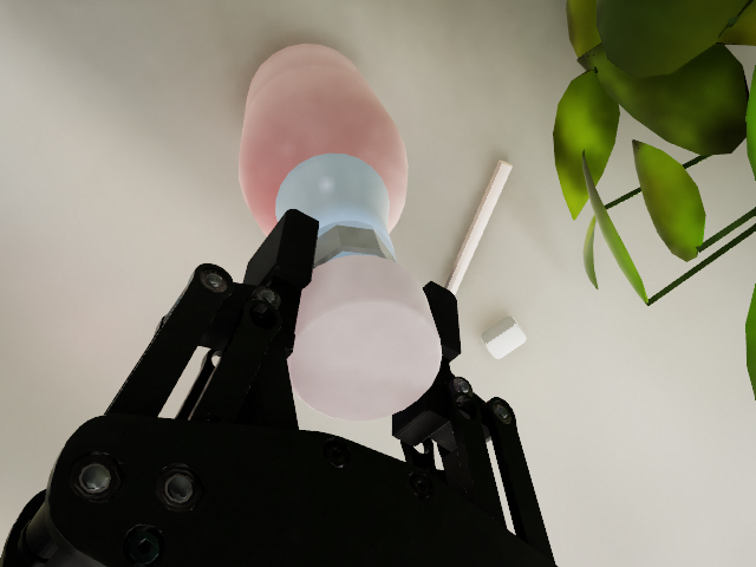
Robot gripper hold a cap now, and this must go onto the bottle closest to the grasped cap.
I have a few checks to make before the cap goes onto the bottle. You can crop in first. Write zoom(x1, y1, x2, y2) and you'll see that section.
zoom(240, 140, 550, 450)
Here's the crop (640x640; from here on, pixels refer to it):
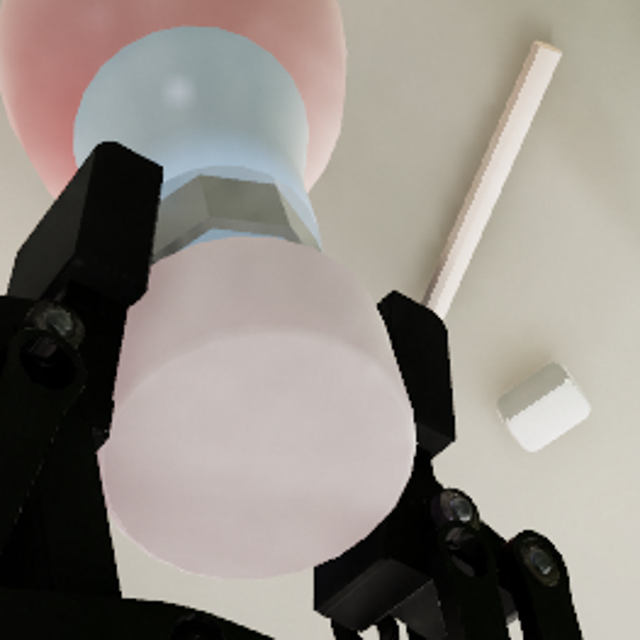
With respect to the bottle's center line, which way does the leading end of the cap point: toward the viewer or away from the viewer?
toward
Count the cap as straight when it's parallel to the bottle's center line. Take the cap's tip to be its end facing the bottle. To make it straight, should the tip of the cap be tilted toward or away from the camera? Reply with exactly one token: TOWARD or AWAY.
AWAY
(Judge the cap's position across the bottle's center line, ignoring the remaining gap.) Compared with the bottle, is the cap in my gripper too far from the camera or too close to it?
It's too close to the camera.
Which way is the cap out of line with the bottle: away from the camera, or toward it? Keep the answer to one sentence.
It is out of line toward the camera.
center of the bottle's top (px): (232,310)
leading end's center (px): (241,365)
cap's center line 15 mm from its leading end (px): (257,457)
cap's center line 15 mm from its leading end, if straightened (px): (261,447)
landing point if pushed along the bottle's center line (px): (219,272)
